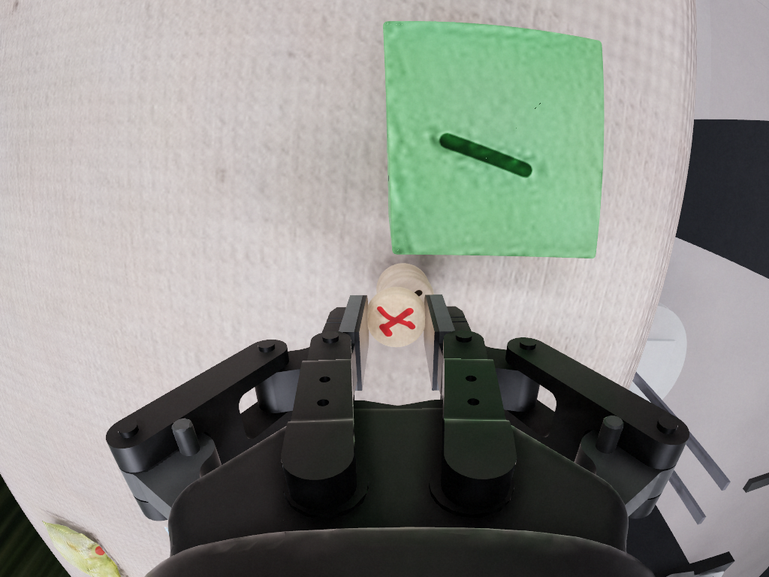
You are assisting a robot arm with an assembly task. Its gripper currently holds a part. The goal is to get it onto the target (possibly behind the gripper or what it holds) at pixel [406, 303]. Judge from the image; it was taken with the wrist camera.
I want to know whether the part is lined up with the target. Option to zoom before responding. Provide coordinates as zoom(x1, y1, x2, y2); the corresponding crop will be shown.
zoom(330, 220, 450, 340)
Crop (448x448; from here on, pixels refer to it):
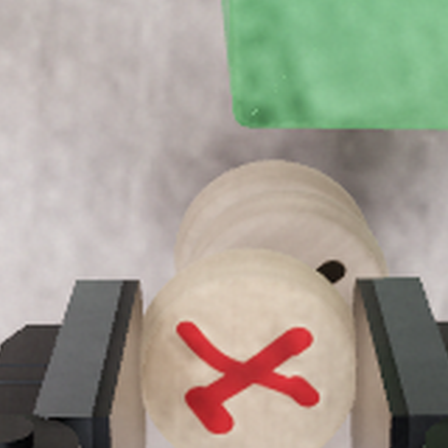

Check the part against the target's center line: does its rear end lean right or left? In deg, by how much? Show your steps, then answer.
Leading end at (248, 343)
10 mm back along its center line: (248, 379)
If it were straight, that would be at (248, 380)
The difference has a component of 0.2 px left
At about 9.45 px/mm, that's 0.2 / 9.45 = 0.0 mm
Its rear end leans asin(0.0 / 10) = 0° that way
So: 0°

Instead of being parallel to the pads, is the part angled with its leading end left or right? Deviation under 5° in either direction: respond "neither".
neither

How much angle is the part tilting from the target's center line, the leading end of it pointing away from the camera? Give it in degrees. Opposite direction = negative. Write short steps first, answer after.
If it were straight, the part would be seen about 23° from end-on
It's seen about 23° from end-on
Its rear end leans 23 - 23 = 0°
So: 0

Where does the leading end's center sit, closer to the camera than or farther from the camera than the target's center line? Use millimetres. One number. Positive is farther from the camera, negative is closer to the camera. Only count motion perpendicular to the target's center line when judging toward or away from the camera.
+1.5
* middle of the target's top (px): (287, 309)
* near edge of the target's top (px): (283, 212)
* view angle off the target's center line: 22°
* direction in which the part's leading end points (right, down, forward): [0.02, -0.33, 0.94]
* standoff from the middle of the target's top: 5.9 mm
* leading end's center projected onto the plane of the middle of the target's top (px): (247, 323)
